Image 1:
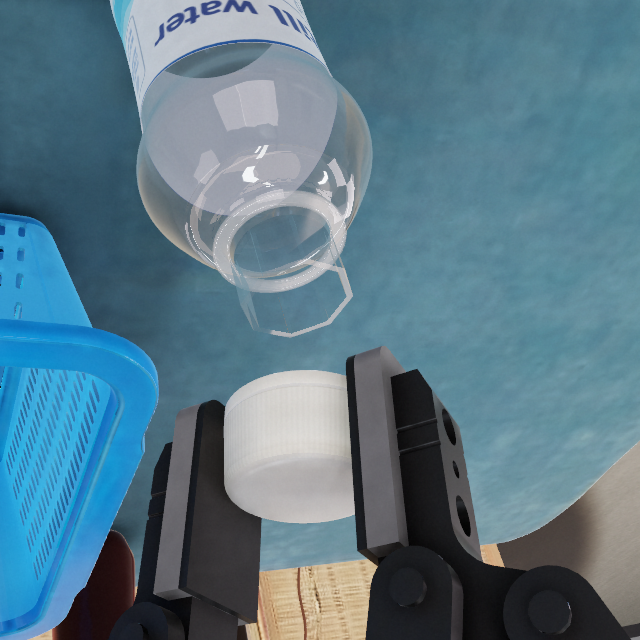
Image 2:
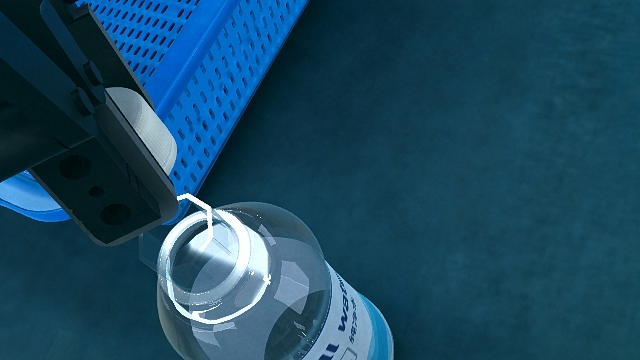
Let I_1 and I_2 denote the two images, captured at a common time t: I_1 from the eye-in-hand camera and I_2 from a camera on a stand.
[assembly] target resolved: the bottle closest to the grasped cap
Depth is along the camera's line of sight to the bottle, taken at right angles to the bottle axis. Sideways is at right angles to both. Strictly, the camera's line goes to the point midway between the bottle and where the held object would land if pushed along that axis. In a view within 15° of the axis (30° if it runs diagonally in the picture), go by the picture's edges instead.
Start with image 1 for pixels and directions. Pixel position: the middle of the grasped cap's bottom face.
(304, 413)
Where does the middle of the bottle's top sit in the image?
(298, 300)
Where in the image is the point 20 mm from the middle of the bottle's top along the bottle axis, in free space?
(320, 372)
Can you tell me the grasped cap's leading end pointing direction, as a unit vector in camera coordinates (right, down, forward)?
[-0.02, -0.79, 0.62]
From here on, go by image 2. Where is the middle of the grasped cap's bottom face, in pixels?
(123, 171)
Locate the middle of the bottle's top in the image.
(175, 233)
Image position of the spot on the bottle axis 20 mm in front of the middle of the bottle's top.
(137, 203)
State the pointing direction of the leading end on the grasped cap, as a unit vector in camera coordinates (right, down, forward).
[0.32, 0.64, 0.70]
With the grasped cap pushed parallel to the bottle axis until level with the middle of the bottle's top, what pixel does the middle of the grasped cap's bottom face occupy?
(177, 216)
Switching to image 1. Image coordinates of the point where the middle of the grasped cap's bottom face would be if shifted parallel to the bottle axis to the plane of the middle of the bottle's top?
(274, 305)
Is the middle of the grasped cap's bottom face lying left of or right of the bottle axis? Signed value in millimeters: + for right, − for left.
-5.3
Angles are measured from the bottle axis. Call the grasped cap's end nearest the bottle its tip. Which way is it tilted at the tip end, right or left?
right
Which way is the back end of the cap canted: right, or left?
It's canted left.
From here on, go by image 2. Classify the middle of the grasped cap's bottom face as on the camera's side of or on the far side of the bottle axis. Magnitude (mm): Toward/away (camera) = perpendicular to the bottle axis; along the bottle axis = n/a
Far side, 3.4 mm
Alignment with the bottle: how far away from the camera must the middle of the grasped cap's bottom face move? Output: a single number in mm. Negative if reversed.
-3.4
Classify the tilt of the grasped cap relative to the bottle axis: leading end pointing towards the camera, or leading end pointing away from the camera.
Towards
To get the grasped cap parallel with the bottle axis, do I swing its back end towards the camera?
Yes
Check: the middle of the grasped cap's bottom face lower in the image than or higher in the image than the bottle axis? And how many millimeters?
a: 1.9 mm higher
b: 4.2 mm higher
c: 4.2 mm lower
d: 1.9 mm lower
b
